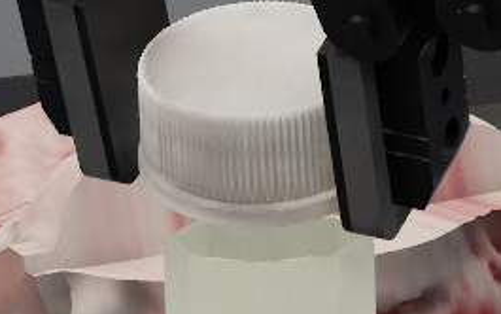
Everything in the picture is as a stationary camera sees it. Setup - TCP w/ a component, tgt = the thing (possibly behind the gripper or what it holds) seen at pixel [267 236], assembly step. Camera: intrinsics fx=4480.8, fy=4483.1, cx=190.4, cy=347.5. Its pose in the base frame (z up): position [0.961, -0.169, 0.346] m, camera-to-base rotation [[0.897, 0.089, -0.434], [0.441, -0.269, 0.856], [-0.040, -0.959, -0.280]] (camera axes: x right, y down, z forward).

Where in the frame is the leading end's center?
(263, 162)
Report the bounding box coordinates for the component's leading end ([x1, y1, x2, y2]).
[139, 97, 388, 229]
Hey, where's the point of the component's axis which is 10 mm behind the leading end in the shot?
(260, 104)
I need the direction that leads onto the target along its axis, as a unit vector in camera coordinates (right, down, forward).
[0.04, 0.96, 0.28]
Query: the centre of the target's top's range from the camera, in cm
66.8 cm
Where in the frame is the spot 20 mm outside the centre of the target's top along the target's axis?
(262, 105)
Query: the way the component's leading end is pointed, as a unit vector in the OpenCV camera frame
[0.06, 0.83, 0.56]
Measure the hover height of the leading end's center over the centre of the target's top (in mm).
12 mm
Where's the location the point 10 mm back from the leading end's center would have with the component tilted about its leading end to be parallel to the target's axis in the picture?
(261, 96)
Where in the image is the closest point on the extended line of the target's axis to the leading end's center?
(264, 161)
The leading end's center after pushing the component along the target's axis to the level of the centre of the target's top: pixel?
(266, 237)
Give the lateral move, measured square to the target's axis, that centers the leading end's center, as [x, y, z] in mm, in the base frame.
[0.0, 0.3, 0.0]
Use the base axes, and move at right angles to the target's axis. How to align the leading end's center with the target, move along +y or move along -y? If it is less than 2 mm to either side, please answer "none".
none
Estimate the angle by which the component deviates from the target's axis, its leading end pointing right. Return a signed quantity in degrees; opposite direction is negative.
1
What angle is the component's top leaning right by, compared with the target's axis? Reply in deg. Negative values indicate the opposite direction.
-1
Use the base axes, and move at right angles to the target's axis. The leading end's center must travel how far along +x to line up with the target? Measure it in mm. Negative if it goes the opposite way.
0
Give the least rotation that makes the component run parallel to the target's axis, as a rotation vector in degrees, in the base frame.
[-16, -7, 0]
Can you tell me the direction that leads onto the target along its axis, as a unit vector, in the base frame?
[0.00, 0.00, -1.00]
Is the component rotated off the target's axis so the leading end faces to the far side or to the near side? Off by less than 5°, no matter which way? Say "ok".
Far side
